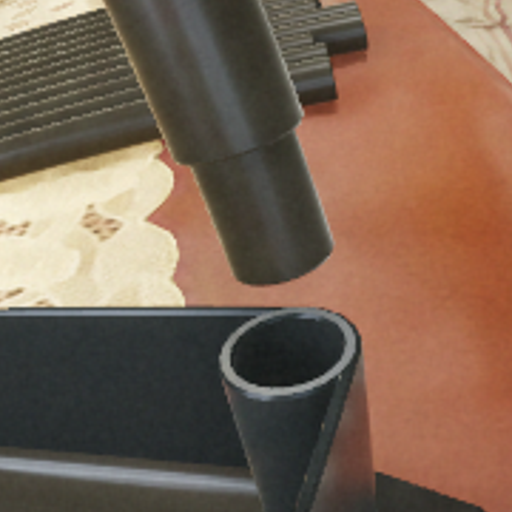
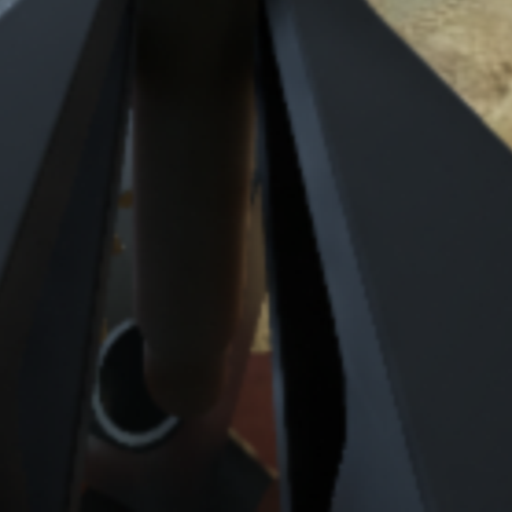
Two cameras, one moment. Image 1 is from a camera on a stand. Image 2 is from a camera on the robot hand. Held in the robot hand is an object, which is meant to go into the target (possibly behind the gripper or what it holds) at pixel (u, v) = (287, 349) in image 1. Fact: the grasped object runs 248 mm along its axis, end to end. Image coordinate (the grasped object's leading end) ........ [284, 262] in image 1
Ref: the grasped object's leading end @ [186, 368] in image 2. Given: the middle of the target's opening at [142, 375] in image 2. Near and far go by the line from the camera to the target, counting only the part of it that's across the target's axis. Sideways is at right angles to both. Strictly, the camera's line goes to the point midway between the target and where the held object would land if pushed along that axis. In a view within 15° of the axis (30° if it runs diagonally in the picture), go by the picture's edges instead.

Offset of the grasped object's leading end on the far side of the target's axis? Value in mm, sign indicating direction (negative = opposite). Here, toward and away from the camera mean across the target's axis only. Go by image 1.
8.6
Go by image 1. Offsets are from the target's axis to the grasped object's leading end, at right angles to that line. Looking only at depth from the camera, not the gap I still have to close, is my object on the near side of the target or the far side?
It's on the far side.
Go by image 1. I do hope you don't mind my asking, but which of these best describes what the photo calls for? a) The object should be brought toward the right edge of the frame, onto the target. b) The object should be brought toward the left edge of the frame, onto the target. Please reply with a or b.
b
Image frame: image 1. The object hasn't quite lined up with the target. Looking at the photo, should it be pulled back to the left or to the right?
It should be pulled back to the left.
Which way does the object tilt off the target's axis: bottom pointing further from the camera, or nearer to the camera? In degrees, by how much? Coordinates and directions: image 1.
Nearer, 10°
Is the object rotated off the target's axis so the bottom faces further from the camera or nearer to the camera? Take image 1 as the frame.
Nearer
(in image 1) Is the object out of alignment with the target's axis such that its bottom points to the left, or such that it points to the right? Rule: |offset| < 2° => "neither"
Right
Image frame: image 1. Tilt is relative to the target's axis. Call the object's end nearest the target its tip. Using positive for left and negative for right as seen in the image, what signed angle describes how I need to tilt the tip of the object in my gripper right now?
6°
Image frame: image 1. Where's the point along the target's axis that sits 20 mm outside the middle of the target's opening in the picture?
[253, 209]
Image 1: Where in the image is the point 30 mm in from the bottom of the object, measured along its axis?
[198, 38]
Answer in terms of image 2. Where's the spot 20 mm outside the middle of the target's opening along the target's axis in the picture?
[119, 315]
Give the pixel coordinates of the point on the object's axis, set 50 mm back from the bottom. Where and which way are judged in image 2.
[192, 148]
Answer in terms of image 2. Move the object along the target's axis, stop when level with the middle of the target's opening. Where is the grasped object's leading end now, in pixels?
[193, 388]
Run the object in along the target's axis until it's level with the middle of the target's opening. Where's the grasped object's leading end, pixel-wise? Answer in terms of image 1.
[294, 306]
